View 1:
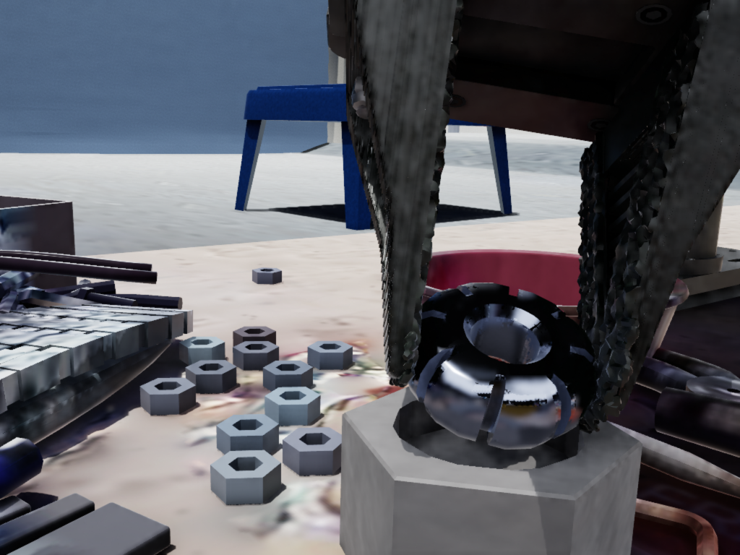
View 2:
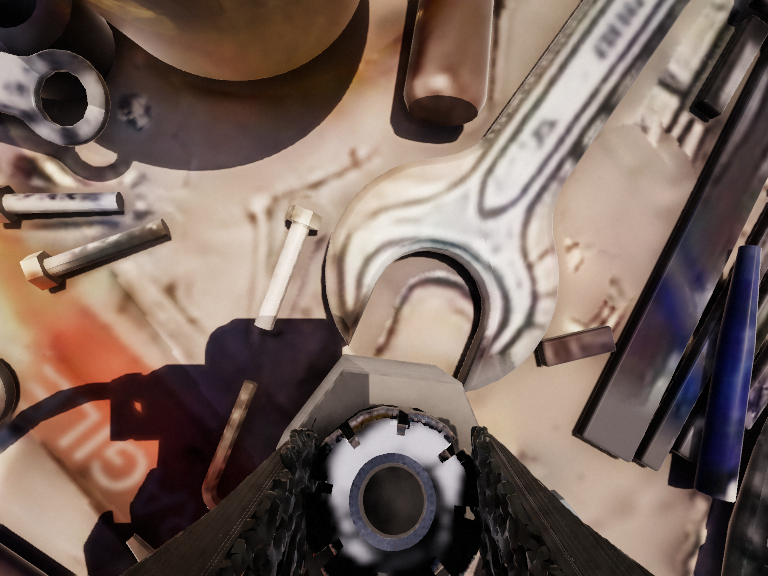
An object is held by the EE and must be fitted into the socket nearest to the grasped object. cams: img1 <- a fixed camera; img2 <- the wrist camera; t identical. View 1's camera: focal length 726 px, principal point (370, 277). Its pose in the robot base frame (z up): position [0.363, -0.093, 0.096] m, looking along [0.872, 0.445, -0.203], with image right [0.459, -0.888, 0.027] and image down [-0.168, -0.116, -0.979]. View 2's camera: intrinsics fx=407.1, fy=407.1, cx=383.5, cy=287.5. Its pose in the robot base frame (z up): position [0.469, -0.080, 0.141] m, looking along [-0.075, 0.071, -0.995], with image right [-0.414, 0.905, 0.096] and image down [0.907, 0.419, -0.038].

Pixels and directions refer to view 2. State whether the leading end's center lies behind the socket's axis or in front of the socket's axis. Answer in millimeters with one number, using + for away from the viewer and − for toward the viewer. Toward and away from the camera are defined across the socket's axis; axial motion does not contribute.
0.0
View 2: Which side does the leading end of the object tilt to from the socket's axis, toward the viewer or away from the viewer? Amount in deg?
26.4 deg away
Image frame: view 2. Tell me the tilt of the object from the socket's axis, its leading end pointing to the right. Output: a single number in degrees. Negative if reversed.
0.8
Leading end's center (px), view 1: (490, 385)
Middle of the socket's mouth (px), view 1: (487, 426)
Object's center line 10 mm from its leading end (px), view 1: (501, 352)
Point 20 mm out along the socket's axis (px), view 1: (492, 337)
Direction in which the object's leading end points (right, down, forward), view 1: [-0.13, 0.79, 0.60]
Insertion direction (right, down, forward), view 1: [-0.03, 0.98, 0.20]
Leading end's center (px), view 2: (393, 499)
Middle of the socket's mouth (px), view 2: (389, 482)
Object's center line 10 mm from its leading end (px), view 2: (392, 499)
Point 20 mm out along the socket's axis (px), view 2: (399, 523)
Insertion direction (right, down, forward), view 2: [-0.10, 0.04, 0.99]
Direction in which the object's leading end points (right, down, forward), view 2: [0.04, 0.46, 0.89]
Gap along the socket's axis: 9.3 mm
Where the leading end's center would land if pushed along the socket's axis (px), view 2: (389, 482)
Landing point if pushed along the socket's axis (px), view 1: (487, 426)
